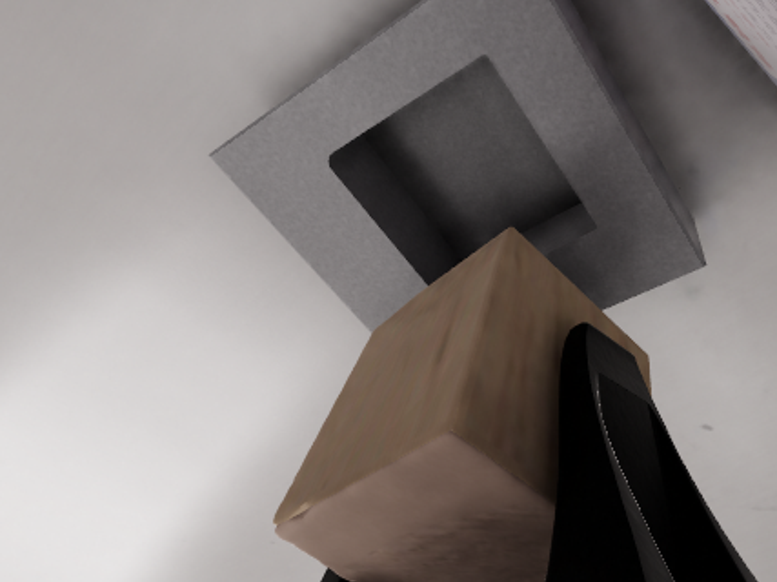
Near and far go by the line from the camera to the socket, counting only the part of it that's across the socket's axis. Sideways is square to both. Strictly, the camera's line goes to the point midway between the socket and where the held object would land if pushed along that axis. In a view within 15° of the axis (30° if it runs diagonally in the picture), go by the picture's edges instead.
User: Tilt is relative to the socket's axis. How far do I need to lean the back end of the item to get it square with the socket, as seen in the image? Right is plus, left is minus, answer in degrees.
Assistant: -3°
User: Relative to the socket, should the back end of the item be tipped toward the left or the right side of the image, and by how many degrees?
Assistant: Toward the left side, 3 degrees
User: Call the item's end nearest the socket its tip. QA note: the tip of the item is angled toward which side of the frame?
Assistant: Left
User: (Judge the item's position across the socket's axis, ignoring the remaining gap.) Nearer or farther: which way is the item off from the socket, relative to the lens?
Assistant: Farther
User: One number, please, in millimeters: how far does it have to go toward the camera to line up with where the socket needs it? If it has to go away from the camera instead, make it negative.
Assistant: +29.1 mm
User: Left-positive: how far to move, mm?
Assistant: 29.5 mm
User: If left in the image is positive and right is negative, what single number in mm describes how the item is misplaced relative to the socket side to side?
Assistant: -29.5 mm
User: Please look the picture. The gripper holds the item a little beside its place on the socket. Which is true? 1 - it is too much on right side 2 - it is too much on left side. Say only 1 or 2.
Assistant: 1
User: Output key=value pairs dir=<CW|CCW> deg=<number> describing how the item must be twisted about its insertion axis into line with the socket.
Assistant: dir=CW deg=9
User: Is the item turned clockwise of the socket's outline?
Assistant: No.
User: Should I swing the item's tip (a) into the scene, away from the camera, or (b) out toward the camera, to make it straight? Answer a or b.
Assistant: a
